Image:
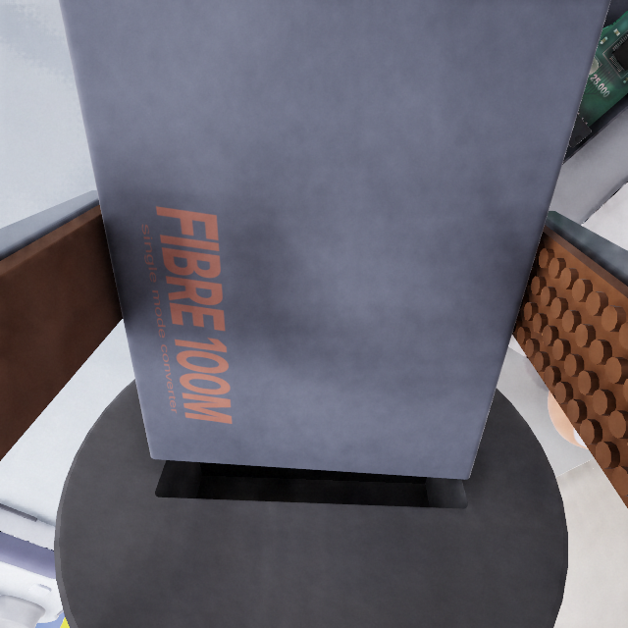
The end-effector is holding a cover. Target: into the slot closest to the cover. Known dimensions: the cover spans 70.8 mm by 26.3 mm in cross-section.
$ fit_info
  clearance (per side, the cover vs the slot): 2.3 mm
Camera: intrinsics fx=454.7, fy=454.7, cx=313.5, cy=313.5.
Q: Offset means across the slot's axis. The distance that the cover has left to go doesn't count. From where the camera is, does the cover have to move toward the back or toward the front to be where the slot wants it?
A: back
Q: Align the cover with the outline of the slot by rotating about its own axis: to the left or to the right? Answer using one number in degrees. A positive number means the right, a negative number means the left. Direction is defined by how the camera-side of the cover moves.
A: 1
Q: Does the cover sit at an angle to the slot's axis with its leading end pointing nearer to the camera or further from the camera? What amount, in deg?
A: Nearer, 5°
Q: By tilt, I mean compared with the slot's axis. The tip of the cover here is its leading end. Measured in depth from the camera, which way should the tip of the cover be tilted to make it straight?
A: Away from the camera
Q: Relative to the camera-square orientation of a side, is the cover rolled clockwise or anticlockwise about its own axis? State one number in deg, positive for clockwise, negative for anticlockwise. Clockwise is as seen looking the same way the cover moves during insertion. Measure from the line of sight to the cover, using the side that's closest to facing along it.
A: 1
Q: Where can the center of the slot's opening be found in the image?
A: [312, 449]
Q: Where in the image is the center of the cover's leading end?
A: [311, 426]
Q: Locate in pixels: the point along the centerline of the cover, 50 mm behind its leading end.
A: [320, 230]
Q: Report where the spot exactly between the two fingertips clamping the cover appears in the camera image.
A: [320, 238]
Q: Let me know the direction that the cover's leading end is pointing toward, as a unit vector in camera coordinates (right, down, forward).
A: [-0.03, 0.87, 0.50]
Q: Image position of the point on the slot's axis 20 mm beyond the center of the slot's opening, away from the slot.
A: [313, 396]
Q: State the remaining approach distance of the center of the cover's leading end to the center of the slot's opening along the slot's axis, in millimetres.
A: 12.6 mm
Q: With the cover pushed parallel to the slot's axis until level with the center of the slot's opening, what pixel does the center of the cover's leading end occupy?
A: [311, 459]
